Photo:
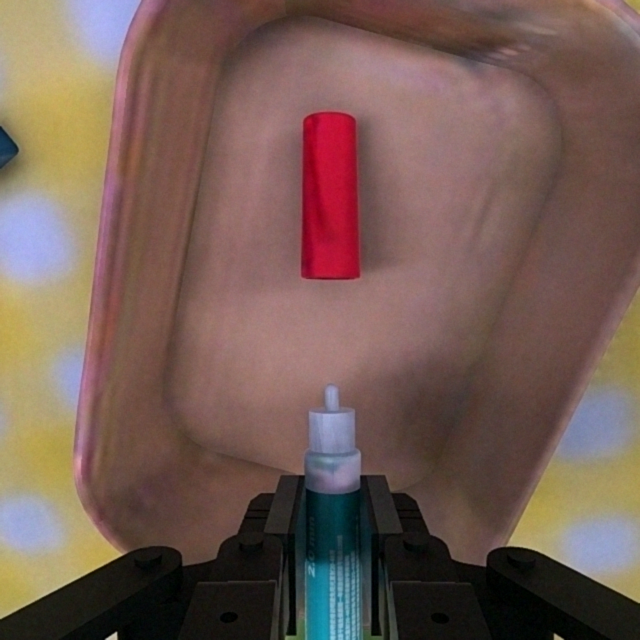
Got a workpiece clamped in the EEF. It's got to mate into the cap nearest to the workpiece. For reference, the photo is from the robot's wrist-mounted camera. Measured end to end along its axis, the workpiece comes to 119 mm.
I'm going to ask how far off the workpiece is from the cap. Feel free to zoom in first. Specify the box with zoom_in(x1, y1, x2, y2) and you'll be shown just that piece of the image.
zoom_in(160, 200, 550, 590)
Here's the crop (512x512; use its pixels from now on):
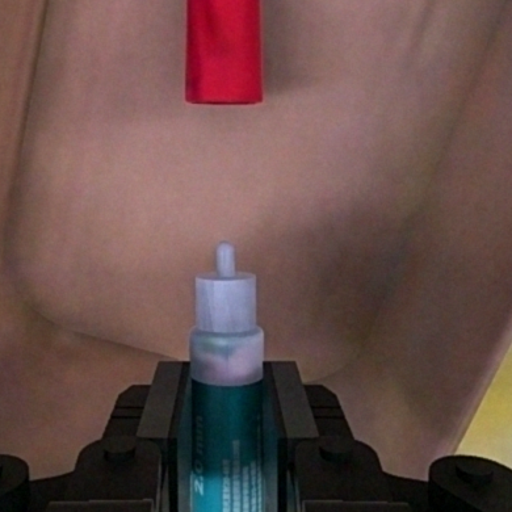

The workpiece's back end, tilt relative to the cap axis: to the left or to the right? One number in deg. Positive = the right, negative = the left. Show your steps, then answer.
Leading end at (225, 240)
50 mm back along its center line: (227, 485)
If it were straight, that would be at (225, 481)
The difference has a component of 1.8 px to the right
At about 4.87 px/mm, that's 1.8 / 4.87 = 0.4 mm
Its back end leans asin(0.4 / 50) = 0° that way
=> 0

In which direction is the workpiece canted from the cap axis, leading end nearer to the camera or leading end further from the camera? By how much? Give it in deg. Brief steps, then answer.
If it were straight, the workpiece would be seen about 98° from end-on
It's seen about 96° from end-on
Its back end leans 98 - 96 = 2° nearer to the camera, so its leading end points further from the camera
=> 2° further

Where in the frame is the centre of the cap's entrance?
(224, 102)

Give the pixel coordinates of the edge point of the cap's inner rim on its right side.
(257, 102)

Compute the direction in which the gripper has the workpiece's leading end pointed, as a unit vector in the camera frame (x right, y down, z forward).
[-0.01, -1.00, 0.01]

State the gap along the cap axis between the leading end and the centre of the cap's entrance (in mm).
28.2

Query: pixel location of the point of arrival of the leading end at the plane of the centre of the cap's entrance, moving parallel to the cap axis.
(224, 102)
